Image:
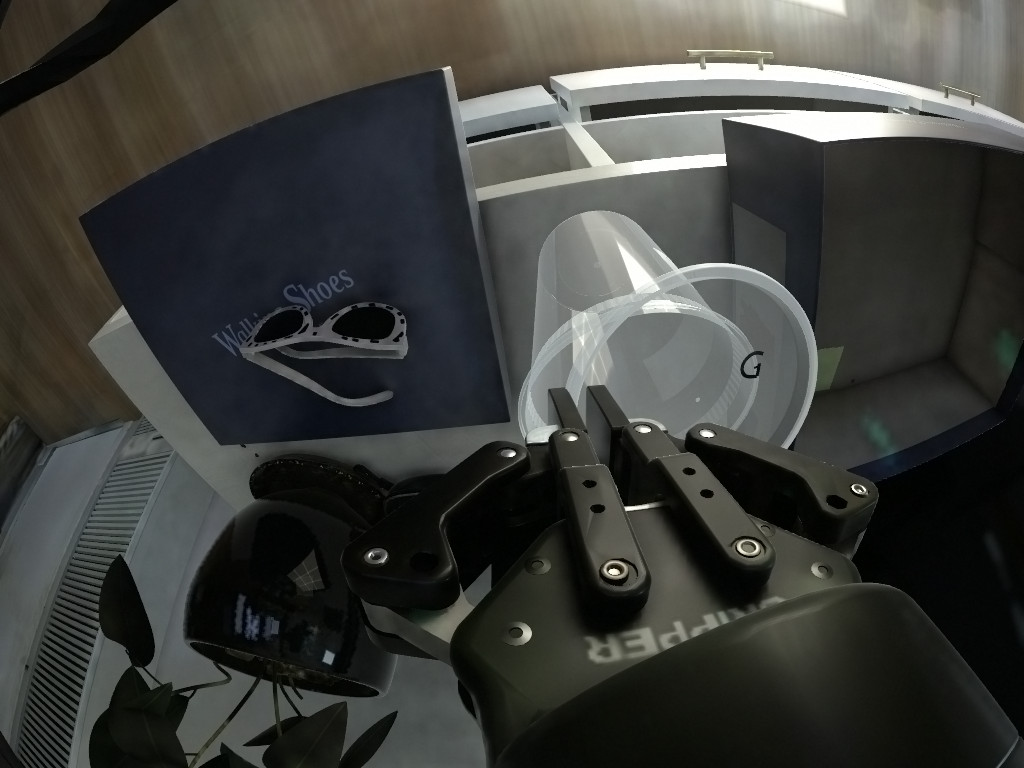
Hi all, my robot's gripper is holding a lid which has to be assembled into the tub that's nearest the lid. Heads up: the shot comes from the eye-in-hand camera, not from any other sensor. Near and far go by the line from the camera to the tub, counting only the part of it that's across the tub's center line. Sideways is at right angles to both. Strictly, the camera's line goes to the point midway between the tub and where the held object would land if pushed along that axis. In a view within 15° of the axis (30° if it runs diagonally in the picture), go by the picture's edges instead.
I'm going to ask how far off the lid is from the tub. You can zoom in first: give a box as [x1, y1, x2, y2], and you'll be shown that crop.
[380, 80, 850, 550]
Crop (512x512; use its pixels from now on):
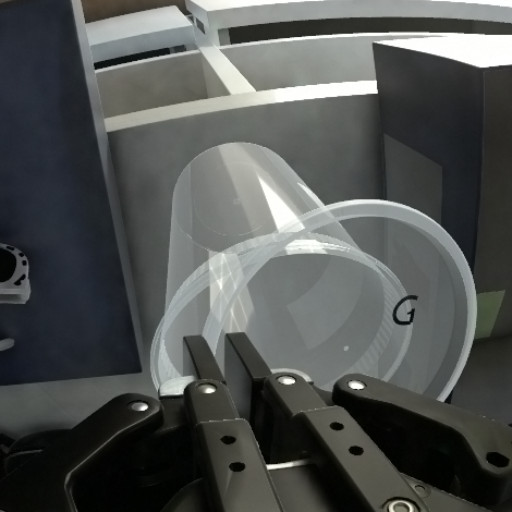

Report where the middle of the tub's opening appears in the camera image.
(286, 359)

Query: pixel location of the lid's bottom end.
(345, 347)

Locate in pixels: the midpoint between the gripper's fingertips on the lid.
(212, 360)

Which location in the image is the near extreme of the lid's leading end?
(299, 229)

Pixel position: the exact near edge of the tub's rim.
(244, 265)

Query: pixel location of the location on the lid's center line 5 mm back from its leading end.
(350, 354)

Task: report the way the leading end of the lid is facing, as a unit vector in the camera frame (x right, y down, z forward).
[-0.05, -0.46, 0.89]

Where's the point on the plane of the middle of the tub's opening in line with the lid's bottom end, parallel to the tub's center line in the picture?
(333, 318)

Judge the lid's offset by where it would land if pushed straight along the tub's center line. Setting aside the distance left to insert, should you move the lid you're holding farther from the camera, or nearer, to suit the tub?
Farther

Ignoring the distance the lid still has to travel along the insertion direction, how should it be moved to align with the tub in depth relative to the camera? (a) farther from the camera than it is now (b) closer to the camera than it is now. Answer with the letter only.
a

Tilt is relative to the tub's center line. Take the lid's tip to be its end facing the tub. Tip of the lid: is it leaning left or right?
Left.

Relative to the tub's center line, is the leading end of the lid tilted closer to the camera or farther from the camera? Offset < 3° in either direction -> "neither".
farther

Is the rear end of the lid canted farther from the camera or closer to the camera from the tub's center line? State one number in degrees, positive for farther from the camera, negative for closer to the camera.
-13

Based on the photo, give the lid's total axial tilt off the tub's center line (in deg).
16
